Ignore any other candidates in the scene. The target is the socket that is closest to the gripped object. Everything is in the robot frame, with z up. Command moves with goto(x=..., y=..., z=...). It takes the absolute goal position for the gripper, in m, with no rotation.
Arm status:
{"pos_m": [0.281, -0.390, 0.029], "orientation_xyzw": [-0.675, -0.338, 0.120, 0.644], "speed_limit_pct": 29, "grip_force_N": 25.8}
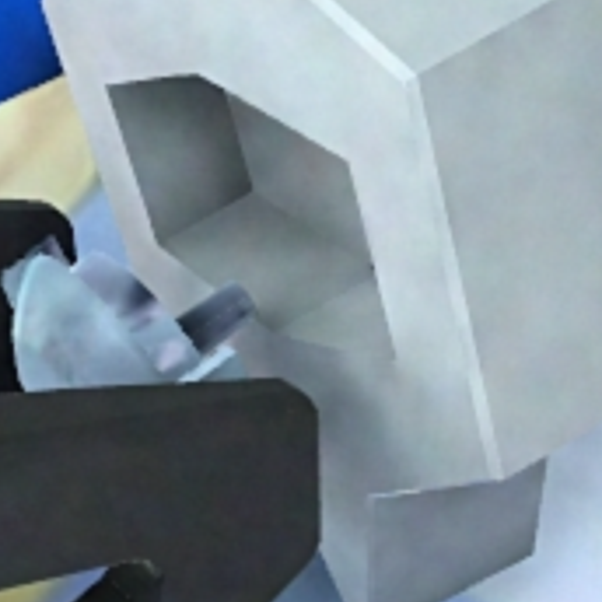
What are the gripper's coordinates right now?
[0.281, -0.390, 0.029]
